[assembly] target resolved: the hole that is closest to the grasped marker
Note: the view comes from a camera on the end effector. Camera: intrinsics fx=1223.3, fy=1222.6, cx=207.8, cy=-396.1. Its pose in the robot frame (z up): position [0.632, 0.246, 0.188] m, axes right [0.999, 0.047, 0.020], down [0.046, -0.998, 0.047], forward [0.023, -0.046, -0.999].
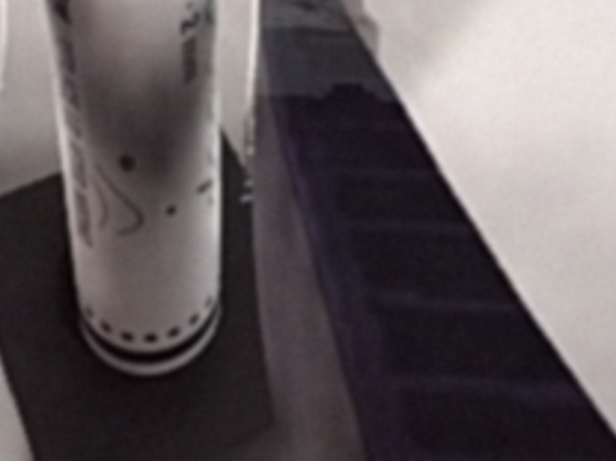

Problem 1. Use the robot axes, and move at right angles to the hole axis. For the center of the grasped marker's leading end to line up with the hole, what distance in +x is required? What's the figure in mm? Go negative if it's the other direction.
-2.8
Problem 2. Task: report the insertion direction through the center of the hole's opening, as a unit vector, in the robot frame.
[0.00, -0.88, -0.47]
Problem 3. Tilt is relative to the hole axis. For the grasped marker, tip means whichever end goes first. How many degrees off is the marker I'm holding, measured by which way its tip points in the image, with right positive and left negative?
3°
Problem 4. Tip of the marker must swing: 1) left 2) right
1
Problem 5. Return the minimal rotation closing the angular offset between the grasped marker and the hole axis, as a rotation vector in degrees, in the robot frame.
[-1, 2, -3]
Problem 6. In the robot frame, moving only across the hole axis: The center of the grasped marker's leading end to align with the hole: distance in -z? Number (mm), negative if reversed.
4.7
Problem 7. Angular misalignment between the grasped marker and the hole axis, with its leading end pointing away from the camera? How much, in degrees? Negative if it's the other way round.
1
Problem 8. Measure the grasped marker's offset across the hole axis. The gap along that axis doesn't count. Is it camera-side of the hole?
Yes.
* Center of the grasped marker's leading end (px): [151, 324]
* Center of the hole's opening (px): [128, 283]
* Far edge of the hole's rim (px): [131, 214]
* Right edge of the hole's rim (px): [201, 284]
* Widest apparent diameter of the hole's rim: 149 px
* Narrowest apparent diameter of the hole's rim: 144 px
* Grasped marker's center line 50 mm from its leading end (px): [133, 22]
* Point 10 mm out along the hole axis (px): [129, 230]
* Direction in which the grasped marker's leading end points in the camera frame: [0.01, 0.85, 0.53]
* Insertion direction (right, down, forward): [-0.05, 0.86, 0.51]
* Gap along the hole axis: 1.2 mm
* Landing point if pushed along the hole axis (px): [150, 330]
